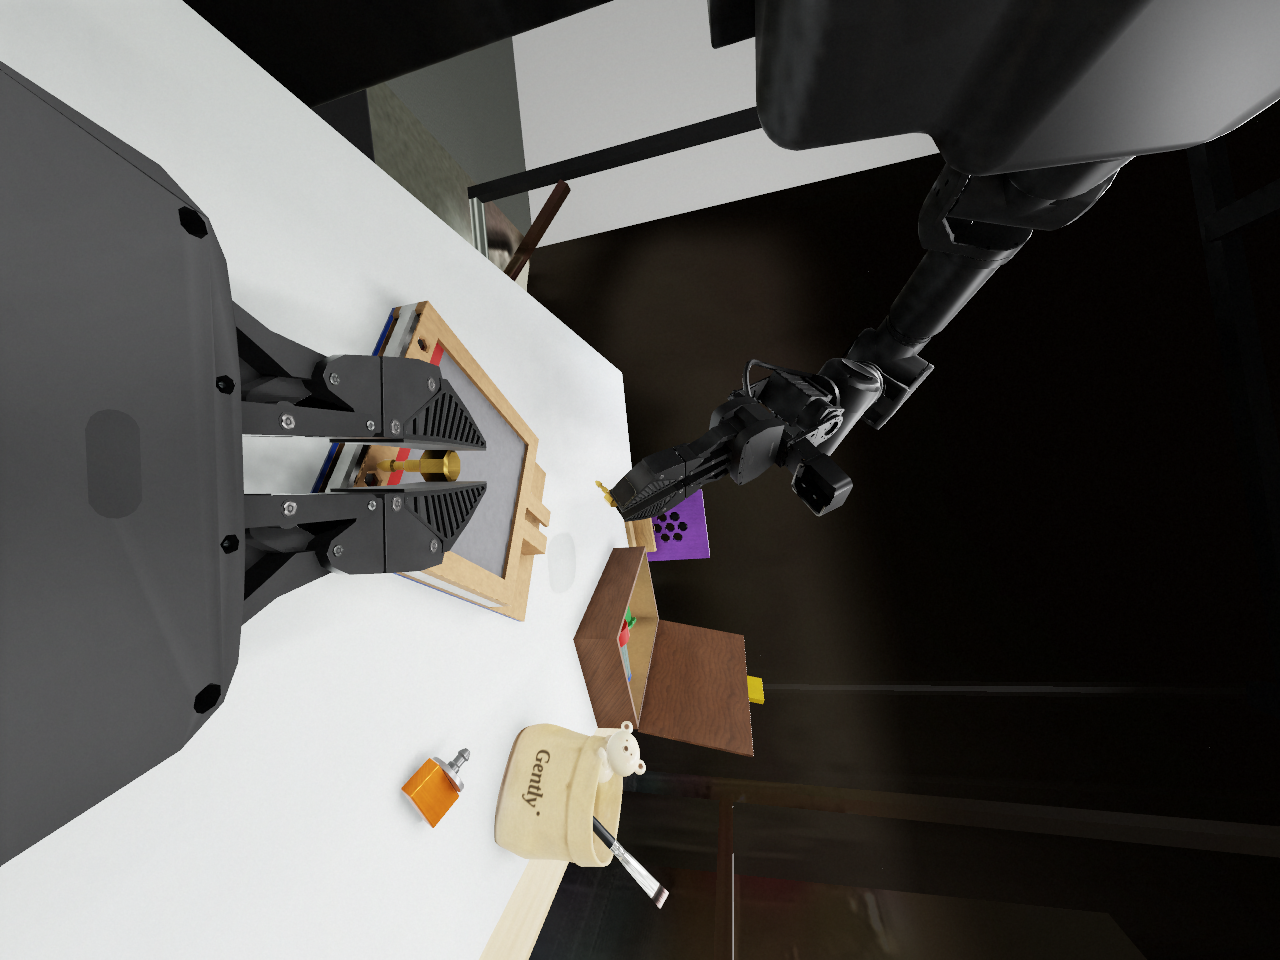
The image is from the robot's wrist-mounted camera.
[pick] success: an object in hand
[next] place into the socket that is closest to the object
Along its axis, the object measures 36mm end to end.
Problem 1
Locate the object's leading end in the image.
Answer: [377, 465]
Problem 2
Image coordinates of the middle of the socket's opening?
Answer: [373, 480]
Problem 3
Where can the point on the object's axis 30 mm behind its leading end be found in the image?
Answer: [440, 465]
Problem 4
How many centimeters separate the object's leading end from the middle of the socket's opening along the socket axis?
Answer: 0.11 cm
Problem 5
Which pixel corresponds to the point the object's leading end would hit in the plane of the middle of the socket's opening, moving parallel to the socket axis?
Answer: [375, 465]
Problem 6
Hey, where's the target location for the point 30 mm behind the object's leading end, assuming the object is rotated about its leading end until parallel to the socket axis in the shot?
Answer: [432, 458]
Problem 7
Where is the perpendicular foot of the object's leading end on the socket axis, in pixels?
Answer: [375, 480]
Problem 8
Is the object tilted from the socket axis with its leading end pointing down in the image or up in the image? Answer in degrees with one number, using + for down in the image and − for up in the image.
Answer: -6.9
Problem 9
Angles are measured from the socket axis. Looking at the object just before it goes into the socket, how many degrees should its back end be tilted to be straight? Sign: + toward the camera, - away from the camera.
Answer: +10.1°
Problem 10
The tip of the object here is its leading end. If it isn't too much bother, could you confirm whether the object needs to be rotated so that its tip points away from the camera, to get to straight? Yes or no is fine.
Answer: Yes
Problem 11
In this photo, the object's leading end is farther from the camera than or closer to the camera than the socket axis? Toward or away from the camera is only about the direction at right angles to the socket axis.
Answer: Farther
